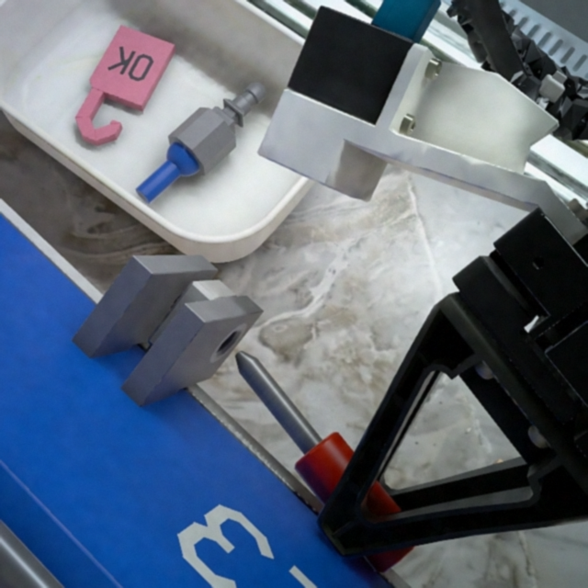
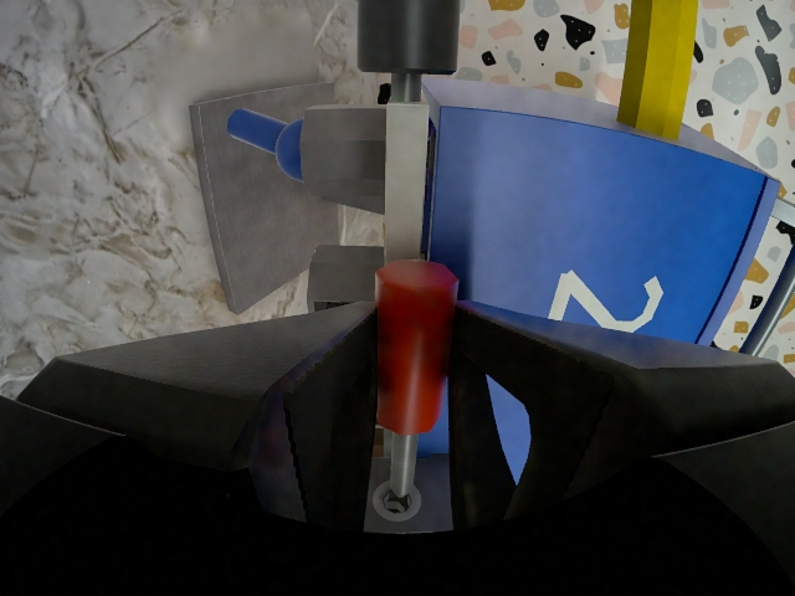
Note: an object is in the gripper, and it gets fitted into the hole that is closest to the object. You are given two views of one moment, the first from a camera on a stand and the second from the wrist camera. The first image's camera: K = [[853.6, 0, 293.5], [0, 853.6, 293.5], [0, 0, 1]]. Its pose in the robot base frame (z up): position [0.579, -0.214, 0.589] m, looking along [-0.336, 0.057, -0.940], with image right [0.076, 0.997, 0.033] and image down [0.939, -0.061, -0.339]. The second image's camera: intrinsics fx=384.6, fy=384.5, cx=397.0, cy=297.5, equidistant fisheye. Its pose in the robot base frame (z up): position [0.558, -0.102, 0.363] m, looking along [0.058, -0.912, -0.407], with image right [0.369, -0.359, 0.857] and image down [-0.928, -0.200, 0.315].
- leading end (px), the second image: x=400, y=494
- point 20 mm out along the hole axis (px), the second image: x=399, y=471
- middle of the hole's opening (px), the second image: x=397, y=499
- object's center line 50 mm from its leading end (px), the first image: x=343, y=484
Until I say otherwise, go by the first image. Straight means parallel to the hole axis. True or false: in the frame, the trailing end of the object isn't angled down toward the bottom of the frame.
False
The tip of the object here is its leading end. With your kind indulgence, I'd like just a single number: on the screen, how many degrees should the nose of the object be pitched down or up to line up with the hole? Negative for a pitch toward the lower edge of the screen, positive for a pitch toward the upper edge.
-8°
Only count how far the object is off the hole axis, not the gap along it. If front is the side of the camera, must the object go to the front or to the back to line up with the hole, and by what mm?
To the back, 1.0 mm.
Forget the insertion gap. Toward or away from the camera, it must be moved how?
Away from the camera
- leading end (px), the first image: x=238, y=352
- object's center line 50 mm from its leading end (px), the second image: x=410, y=373
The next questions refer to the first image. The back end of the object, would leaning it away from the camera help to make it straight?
No
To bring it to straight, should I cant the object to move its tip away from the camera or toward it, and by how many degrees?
Tip away from the camera, 2°
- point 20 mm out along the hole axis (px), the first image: x=275, y=386
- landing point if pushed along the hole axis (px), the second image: x=400, y=500
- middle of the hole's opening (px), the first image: x=228, y=343
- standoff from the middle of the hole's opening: 4.6 mm
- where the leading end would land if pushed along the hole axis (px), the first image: x=227, y=343
